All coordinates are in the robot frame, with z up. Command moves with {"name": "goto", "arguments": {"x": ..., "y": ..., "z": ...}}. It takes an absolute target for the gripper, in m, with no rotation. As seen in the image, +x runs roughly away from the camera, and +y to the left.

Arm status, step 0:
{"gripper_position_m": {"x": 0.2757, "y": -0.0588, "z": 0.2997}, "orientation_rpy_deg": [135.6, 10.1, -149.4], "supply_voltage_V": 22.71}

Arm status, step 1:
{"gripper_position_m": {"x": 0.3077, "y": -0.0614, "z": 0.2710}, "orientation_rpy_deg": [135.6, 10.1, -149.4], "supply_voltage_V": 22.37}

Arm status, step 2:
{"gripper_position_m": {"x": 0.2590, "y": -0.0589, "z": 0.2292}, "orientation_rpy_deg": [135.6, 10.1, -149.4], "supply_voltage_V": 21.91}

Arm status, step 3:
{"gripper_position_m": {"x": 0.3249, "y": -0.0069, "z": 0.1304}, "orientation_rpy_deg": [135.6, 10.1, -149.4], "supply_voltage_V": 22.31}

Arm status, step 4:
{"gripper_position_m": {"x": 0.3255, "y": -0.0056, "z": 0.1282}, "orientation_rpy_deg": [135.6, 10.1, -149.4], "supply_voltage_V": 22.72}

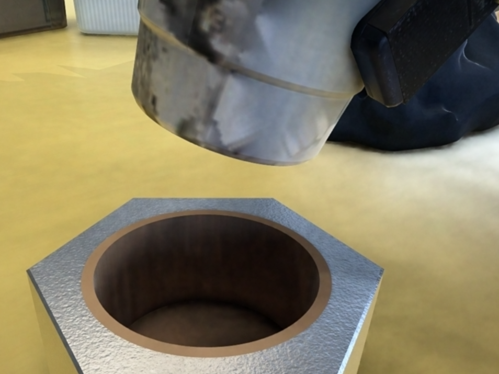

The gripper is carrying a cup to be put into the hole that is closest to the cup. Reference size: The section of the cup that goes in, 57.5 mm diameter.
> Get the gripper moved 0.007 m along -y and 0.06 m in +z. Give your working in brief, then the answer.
Now at {"x": 0.3255, "y": -0.0056, "z": 0.1282}
Move by {"x": 0.0000, "y": -0.0070, "z": 0.0600}
x: 0.3255 + 0.0000 = 0.3255
y: -0.0056 - 0.0070 = -0.0126
z: 0.1282 + 0.0600 = 0.1882
=> {"name": "goto", "arguments": {"x": 0.3255, "y": -0.0126, "z": 0.1882}}
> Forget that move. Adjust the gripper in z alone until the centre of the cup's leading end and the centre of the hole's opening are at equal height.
{"name": "goto", "arguments": {"x": 0.3255, "y": -0.0056, "z": 0.0905}}
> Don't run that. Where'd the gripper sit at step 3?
{"x": 0.3249, "y": -0.0069, "z": 0.1304}
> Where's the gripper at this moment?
{"x": 0.3255, "y": -0.0056, "z": 0.1282}
